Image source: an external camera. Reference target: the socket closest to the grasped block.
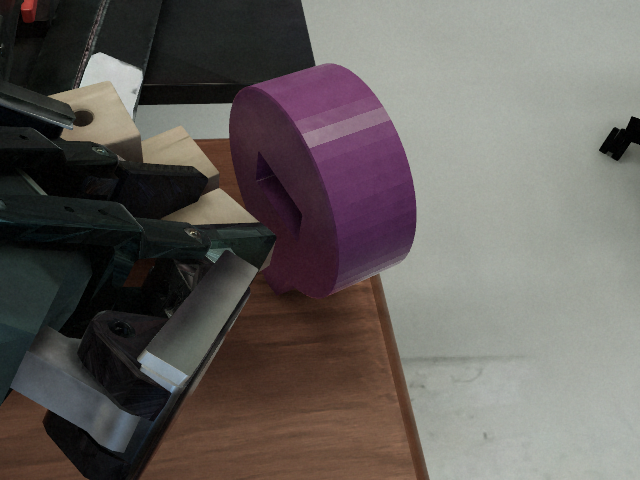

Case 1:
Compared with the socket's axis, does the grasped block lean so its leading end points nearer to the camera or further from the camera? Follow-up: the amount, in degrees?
Further, 17°
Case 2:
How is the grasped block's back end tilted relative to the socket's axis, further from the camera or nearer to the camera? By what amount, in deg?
Nearer, 17°
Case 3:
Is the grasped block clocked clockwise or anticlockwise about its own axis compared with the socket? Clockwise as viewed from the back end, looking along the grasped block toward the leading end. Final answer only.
Anticlockwise
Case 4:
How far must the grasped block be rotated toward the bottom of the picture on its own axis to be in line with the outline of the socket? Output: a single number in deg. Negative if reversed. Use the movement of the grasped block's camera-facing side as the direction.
4
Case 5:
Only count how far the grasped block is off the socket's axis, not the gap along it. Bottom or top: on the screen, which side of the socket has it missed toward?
bottom
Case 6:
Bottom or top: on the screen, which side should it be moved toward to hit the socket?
top
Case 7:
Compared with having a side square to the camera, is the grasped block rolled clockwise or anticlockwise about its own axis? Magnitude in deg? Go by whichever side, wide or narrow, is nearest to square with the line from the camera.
Anticlockwise, 33°
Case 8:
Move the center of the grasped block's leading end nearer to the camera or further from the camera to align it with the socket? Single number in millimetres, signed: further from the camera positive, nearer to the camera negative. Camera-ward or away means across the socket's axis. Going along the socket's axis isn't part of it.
-5.3
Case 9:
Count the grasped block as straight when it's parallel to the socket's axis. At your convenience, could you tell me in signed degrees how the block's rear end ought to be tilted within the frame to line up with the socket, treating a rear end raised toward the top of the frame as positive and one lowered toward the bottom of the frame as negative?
+6°
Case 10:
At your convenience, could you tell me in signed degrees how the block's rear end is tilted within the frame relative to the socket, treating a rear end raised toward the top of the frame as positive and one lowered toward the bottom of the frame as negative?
-6°
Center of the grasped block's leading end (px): (245, 225)
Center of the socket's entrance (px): (277, 196)
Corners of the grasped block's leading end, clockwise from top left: (219, 186), (278, 236), (270, 265), (214, 216)
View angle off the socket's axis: 69°
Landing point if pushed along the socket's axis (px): (278, 213)
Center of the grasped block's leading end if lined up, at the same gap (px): (243, 209)
